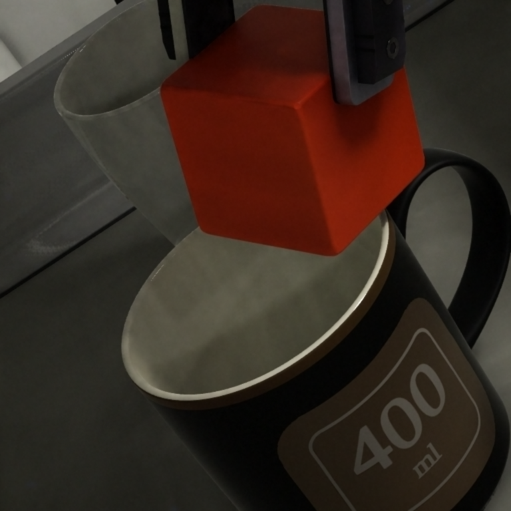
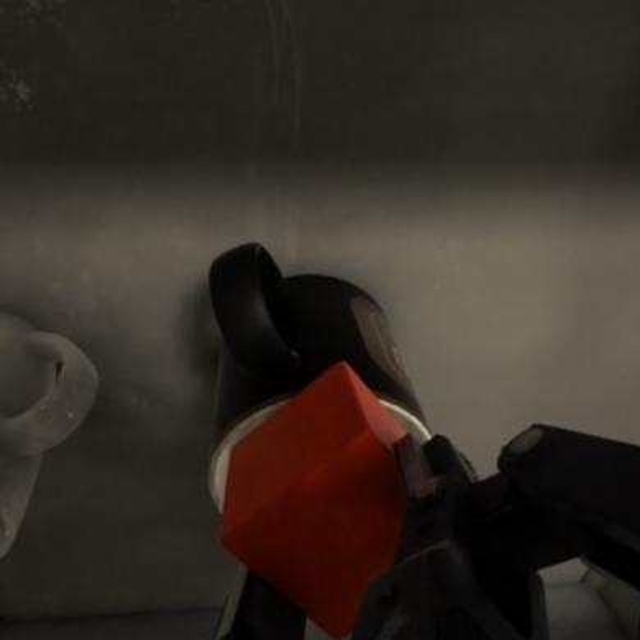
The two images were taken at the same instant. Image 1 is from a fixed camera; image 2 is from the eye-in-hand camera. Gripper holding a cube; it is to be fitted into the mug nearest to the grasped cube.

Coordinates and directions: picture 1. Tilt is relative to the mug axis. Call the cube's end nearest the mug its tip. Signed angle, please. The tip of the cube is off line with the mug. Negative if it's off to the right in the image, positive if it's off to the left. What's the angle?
16°

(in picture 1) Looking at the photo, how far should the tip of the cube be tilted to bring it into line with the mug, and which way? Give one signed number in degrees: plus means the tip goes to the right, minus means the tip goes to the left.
16°

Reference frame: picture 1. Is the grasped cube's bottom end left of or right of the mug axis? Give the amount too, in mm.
28.8 mm right

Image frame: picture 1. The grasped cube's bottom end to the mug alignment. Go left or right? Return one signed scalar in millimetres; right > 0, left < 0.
-28.8
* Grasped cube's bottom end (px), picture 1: [313, 200]
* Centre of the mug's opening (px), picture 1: [251, 284]
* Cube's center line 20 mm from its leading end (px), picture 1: [299, 141]
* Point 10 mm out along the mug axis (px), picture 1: [235, 260]
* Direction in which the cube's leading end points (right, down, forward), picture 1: [0.22, 0.82, 0.52]
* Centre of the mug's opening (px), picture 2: [324, 481]
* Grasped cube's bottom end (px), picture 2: [331, 453]
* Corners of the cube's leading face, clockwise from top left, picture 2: [228, 447], [342, 357], [428, 458], [321, 535]
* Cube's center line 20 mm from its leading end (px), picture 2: [338, 485]
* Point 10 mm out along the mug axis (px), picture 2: [326, 501]
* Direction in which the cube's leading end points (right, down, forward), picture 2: [-0.09, -0.42, 0.90]
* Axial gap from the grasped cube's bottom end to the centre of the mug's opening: 12.7 mm
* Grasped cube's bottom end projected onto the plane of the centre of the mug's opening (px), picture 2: [327, 427]
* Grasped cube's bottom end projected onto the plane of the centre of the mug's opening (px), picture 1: [333, 231]

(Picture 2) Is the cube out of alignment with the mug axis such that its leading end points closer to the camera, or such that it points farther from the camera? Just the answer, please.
Farther

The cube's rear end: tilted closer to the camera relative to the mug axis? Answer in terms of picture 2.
Yes

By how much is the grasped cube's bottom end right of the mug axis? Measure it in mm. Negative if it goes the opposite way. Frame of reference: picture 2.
+3.9
